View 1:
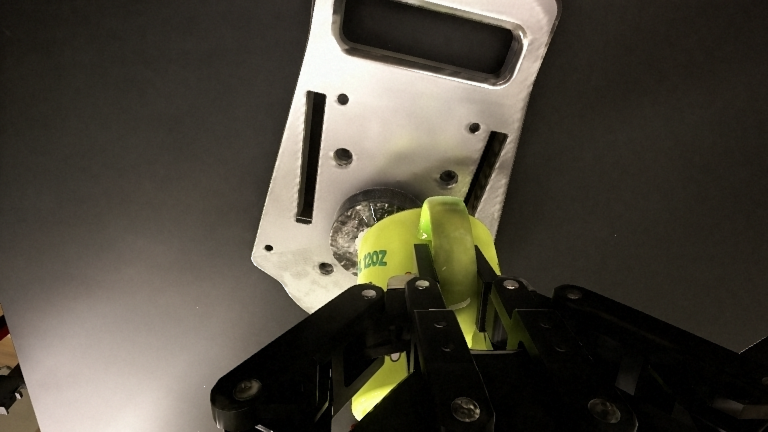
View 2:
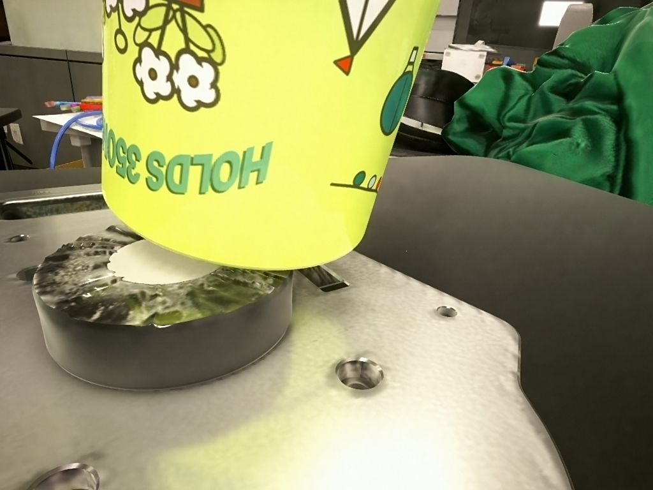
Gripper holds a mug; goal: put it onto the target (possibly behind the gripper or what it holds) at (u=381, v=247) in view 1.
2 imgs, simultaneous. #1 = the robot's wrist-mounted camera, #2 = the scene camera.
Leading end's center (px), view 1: (425, 252)
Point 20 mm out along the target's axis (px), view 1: (379, 267)
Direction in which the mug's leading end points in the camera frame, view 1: [0.00, -0.74, 0.67]
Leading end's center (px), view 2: (243, 196)
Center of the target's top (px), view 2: (174, 255)
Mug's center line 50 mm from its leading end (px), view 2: (270, 40)
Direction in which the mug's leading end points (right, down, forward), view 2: [-0.25, 0.83, 0.50]
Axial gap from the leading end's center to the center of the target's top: 11.3 mm
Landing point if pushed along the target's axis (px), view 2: (243, 227)
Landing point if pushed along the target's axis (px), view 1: (424, 241)
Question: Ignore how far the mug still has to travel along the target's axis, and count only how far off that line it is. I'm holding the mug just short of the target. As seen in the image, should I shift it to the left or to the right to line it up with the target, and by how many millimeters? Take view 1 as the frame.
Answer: To the left, 29.3 mm
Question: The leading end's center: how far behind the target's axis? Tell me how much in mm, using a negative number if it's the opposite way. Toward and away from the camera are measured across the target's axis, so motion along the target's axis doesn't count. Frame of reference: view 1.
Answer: -5.7
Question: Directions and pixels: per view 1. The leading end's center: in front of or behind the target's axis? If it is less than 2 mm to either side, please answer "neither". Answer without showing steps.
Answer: In front
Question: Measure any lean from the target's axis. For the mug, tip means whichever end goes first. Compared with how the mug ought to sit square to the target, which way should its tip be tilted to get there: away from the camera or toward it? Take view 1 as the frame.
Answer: Away from the camera
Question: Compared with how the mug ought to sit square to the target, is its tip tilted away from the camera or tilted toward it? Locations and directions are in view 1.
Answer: Toward it
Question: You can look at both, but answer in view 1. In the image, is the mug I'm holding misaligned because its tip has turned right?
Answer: No
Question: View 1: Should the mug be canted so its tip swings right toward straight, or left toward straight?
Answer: Right
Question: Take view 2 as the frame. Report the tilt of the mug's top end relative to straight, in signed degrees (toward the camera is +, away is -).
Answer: +9.6°
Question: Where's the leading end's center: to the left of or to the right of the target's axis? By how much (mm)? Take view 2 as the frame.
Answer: Right, 22.1 mm
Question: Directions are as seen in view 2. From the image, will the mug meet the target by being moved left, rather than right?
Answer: Yes
